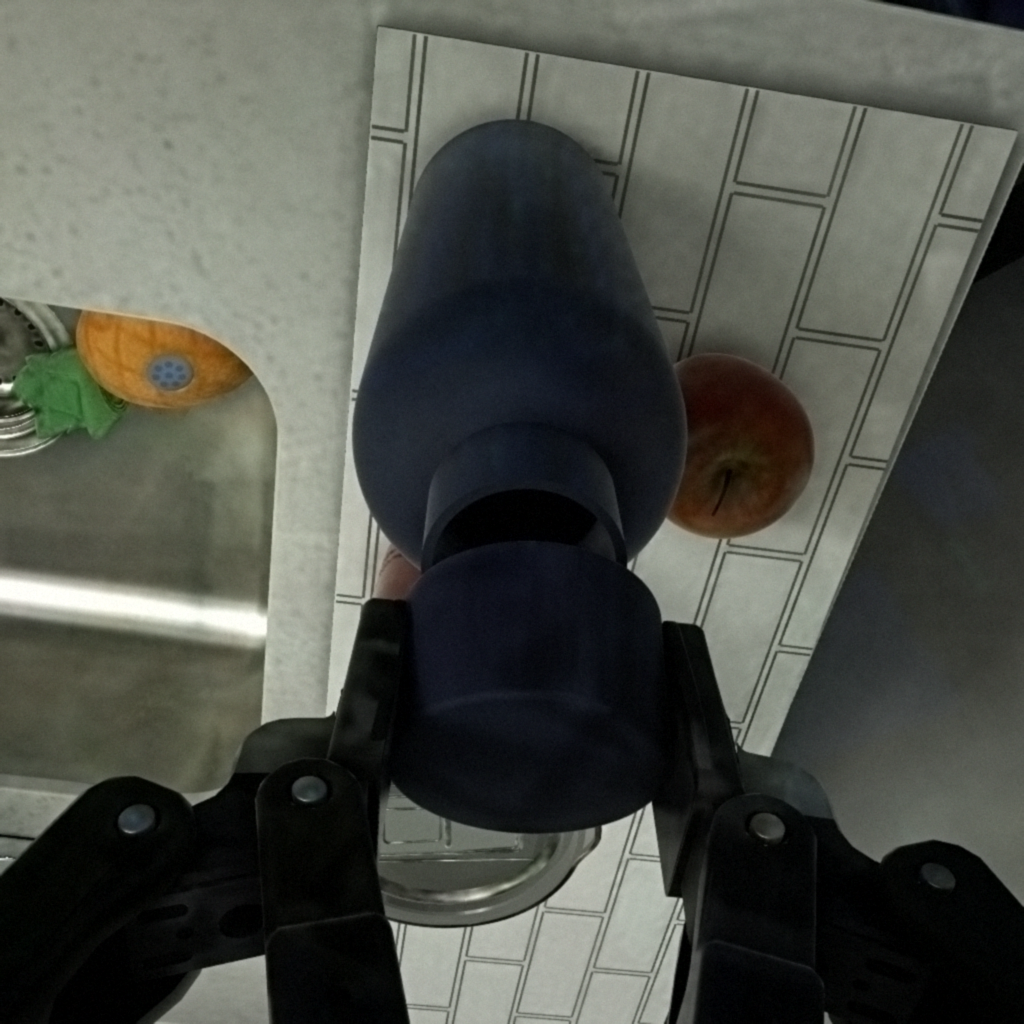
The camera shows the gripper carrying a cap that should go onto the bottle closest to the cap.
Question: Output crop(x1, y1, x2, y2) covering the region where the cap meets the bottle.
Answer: crop(310, 460, 830, 980)
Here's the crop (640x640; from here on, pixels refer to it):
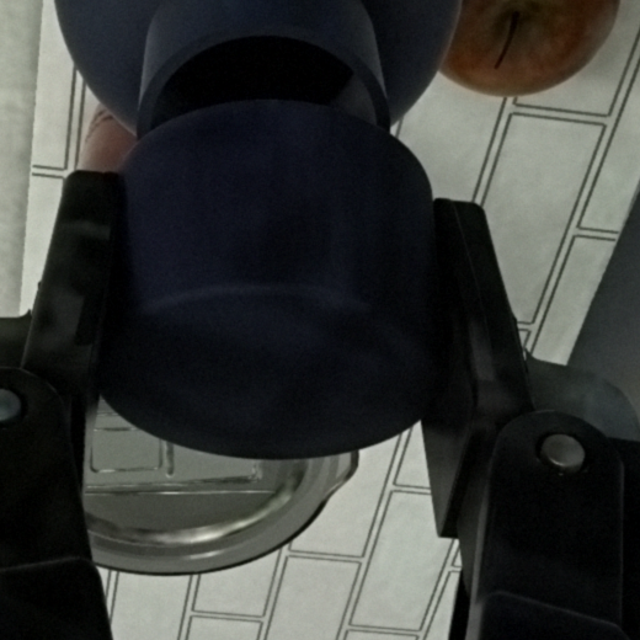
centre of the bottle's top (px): [263, 133]
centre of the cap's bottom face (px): [272, 198]
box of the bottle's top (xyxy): [137, 24, 391, 231]
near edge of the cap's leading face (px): [265, 94]
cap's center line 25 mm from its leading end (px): [267, 368]
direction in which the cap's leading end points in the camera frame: [0.04, -0.74, 0.67]
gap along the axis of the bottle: 14.6 mm
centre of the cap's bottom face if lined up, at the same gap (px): [265, 195]
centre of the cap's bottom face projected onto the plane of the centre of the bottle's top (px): [269, 135]
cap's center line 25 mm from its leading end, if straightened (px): [278, 331]
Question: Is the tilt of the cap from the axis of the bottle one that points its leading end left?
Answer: no
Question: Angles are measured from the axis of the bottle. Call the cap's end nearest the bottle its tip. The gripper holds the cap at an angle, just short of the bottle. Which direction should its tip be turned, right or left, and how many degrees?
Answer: Left, 3 degrees
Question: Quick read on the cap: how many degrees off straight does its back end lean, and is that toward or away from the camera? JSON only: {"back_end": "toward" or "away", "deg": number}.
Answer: {"back_end": "away", "deg": 16}
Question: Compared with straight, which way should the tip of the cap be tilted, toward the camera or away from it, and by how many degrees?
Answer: Away from the camera, 16°
